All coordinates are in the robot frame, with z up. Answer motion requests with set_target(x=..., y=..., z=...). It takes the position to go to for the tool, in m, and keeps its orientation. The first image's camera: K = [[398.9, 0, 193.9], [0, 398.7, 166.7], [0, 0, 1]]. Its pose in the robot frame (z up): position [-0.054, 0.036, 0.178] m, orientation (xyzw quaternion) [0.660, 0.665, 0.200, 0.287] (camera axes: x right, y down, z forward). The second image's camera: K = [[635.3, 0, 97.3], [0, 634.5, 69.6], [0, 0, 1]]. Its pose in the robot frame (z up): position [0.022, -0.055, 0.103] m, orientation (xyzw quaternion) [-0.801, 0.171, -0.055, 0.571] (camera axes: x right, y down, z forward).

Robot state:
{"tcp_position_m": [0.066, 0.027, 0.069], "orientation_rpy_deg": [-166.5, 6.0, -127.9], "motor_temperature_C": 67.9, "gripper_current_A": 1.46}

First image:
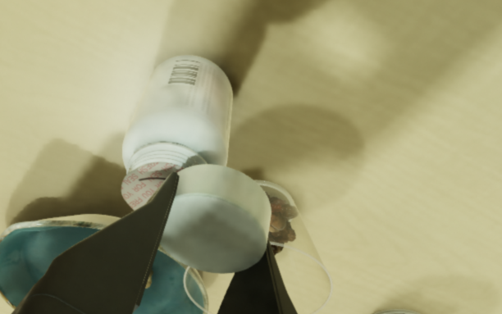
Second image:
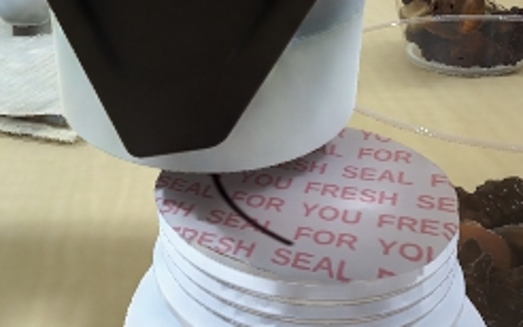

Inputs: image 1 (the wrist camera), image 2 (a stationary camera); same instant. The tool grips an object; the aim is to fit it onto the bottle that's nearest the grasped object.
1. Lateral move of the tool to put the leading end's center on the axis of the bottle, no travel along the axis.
set_target(x=0.068, y=0.004, z=0.069)
